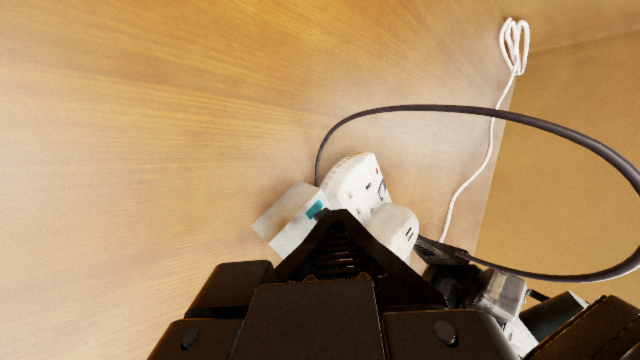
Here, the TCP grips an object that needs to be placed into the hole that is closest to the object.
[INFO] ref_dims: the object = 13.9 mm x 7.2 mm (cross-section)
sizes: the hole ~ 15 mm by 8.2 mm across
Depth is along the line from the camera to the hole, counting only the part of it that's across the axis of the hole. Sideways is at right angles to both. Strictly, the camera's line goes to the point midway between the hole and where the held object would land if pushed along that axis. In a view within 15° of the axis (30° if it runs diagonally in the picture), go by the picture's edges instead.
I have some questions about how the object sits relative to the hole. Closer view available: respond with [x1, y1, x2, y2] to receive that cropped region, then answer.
[270, 170, 370, 270]
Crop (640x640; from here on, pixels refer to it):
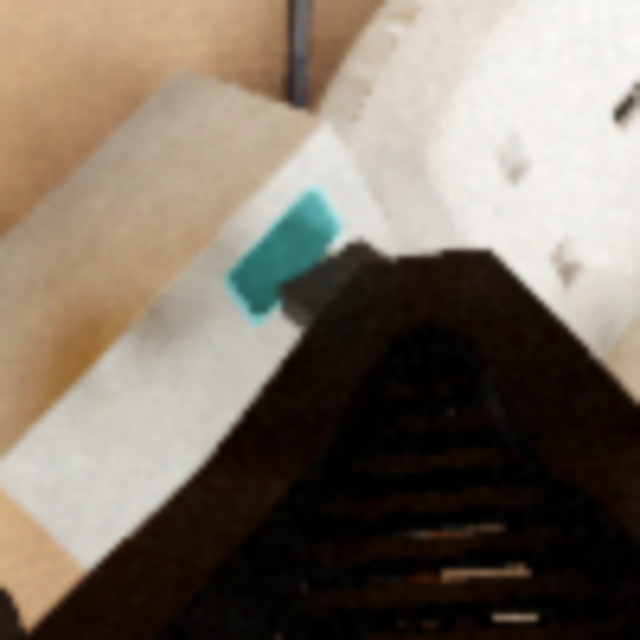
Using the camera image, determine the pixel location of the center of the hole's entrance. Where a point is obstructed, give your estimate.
[285, 253]
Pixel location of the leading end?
[322, 277]
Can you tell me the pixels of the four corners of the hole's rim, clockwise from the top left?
[312, 185], [342, 231], [258, 322], [225, 277]
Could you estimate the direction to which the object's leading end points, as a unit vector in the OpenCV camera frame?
[-0.58, -0.27, 0.77]
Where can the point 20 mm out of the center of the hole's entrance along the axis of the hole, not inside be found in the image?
[401, 311]
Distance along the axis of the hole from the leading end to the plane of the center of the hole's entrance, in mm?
4.9 mm
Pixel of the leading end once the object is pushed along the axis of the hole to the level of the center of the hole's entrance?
[295, 263]
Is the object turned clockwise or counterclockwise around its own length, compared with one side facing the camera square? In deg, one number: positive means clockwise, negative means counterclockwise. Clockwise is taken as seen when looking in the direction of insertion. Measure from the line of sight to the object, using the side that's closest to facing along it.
32
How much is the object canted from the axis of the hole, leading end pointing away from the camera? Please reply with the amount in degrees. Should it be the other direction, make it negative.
0
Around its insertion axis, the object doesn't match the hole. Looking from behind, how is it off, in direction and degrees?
Clockwise by 16°
